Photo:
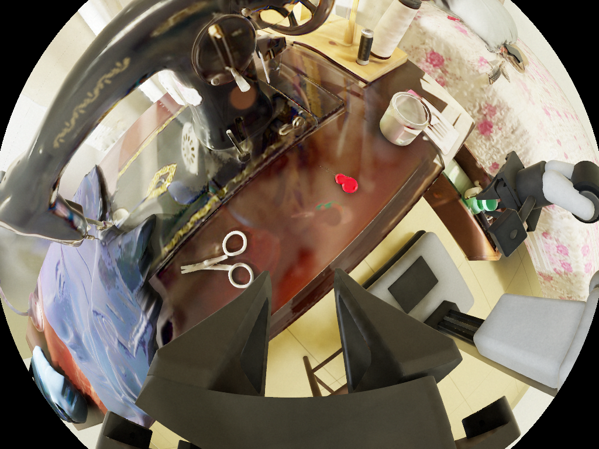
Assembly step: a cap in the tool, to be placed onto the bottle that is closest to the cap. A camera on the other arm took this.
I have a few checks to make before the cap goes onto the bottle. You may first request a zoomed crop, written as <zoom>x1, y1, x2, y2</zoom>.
<zoom>410, 150, 510, 250</zoom>
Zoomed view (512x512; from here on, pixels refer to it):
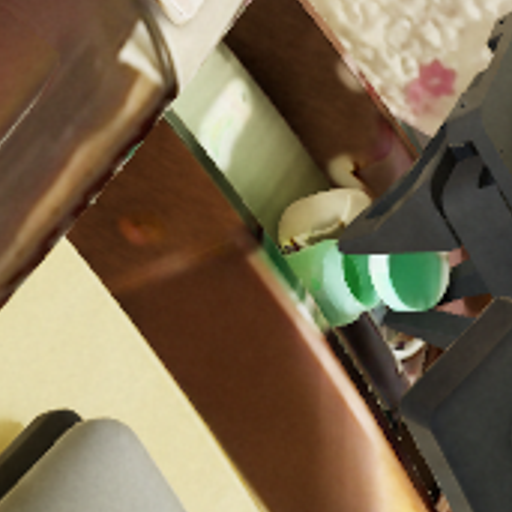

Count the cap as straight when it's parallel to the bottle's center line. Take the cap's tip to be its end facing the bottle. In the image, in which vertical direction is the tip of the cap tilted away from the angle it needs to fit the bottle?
Up

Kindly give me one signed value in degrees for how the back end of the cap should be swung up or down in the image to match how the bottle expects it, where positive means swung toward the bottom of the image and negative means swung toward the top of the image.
-8°

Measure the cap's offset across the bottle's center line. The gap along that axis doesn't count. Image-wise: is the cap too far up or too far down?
Too far down

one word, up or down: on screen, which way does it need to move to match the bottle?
up

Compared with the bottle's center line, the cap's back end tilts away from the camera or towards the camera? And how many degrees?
towards, 15°

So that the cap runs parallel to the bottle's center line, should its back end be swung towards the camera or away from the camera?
away
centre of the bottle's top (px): (363, 273)
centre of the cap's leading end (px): (401, 265)
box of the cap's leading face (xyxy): [368, 220, 431, 310]
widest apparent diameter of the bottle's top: 74 px
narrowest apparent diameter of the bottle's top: 42 px
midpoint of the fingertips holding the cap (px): (367, 275)
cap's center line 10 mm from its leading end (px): (417, 264)
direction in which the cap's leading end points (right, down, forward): [0.23, -0.06, 0.97]
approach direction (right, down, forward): [0.01, 0.14, 0.99]
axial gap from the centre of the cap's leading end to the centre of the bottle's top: 17.6 mm
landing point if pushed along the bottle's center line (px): (366, 277)
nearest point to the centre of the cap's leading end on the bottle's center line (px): (398, 261)
